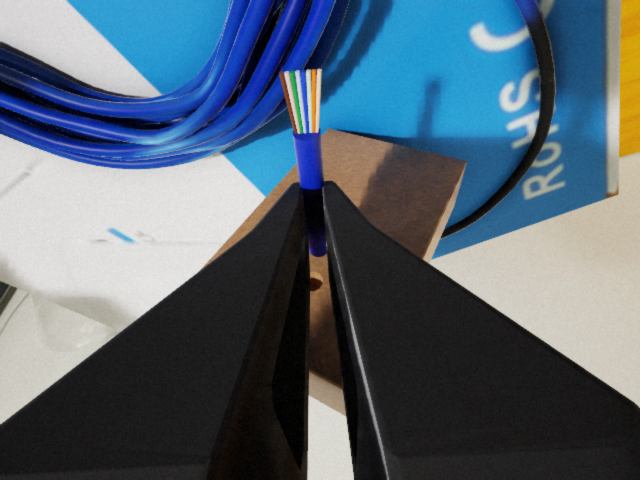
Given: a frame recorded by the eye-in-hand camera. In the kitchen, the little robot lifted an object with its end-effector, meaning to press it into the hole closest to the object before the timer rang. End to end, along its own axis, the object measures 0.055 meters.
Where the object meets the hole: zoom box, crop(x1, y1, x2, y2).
crop(260, 180, 400, 320)
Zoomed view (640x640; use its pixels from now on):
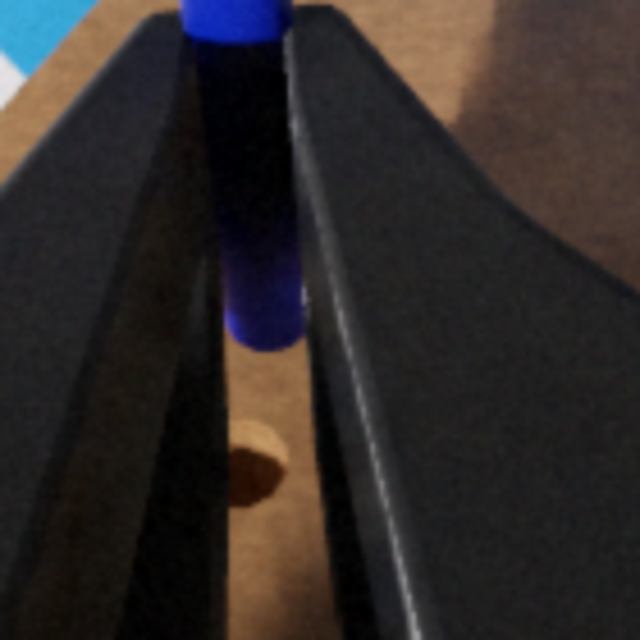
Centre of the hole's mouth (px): (234, 463)
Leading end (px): (269, 315)
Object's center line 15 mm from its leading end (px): (254, 167)
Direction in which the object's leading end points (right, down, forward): [0.06, 0.61, 0.79]
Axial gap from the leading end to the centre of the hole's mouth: 14 mm
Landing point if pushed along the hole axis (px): (286, 437)
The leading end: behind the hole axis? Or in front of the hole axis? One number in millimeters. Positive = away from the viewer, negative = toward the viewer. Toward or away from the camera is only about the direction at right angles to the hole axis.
2
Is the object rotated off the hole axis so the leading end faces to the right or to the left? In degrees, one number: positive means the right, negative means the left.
-1
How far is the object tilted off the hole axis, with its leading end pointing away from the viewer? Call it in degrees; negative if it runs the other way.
3
